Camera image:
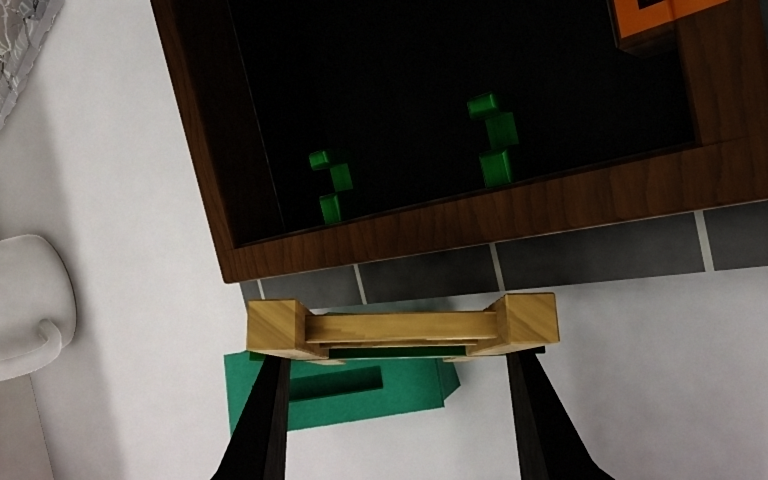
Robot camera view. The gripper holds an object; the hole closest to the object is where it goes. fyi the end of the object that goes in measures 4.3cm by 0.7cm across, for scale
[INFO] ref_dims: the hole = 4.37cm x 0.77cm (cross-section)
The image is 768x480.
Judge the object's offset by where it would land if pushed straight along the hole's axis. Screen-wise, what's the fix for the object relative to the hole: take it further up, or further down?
Take it further down on the screen.

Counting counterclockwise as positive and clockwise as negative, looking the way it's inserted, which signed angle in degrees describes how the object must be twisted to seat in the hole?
7.1°

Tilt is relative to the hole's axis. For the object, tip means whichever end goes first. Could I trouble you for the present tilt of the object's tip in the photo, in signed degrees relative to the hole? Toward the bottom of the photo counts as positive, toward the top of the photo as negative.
+2.7°

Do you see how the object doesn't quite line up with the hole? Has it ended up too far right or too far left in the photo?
It's ended up too far right.

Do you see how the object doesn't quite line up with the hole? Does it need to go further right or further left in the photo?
It needs to go further left.
